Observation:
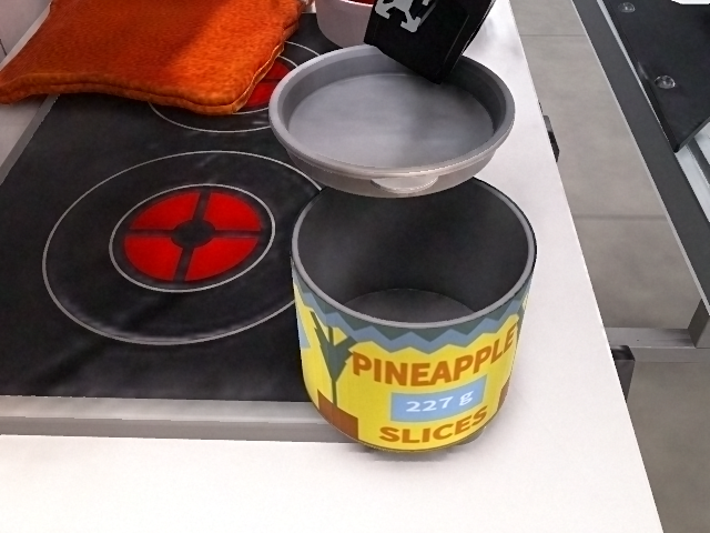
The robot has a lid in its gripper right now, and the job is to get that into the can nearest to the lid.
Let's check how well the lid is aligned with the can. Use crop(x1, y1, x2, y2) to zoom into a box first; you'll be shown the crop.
crop(210, 30, 620, 440)
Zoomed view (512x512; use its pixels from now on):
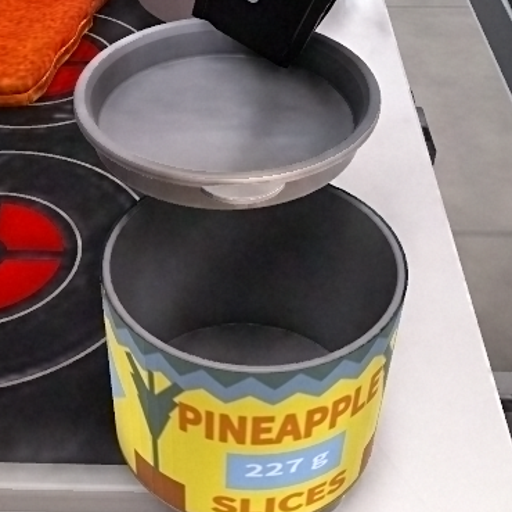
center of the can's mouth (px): [252, 258]
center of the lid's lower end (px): [225, 127]
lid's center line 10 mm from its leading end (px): [226, 87]
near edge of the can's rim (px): [250, 365]
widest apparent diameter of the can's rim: 288 px
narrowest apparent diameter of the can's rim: 190 px
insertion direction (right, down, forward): [0.02, 0.72, 0.69]
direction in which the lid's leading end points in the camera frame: [0.02, 0.72, 0.69]
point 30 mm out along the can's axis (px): [258, 134]
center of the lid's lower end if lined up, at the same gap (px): [255, 206]
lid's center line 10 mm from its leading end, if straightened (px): [226, 86]
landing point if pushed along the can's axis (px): [224, 177]
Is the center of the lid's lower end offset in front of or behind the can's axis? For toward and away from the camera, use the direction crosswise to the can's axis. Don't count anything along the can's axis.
behind
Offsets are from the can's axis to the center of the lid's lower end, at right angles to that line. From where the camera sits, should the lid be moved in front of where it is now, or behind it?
in front
